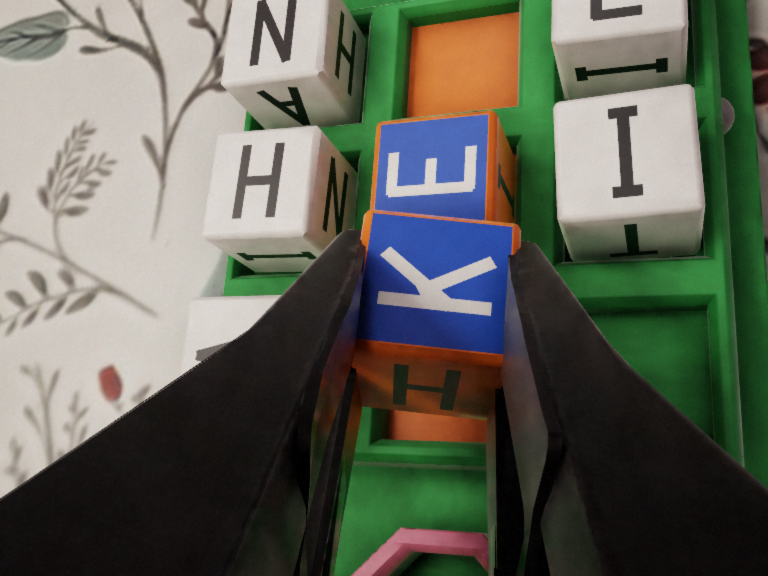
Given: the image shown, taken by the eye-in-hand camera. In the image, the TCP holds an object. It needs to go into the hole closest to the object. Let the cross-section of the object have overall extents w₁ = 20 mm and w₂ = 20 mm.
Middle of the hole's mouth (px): (444, 372)
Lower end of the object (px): (428, 349)
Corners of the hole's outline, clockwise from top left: (380, 304), (517, 300), (514, 448), (371, 443)
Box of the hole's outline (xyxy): [371, 300, 517, 448]
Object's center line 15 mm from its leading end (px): (434, 299)
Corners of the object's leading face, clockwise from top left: (367, 281), (501, 295), (494, 423), (348, 407)
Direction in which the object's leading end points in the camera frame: [0.00, 0.48, 0.88]
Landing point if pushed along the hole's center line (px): (456, 371)
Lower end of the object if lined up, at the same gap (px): (414, 350)
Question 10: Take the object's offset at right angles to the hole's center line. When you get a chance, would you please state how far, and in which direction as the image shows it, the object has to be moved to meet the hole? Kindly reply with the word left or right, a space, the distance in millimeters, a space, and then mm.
left 2 mm
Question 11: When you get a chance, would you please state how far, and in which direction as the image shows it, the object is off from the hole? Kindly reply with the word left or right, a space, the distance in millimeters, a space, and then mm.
right 2 mm
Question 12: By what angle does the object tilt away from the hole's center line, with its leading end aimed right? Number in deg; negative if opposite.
-19
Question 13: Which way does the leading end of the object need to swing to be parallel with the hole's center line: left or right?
Right
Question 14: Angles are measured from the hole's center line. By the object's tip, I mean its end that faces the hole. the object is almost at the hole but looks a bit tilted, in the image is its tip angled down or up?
its tip is angled down.
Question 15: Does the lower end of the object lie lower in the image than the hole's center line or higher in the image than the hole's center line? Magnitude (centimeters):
0.0 cm
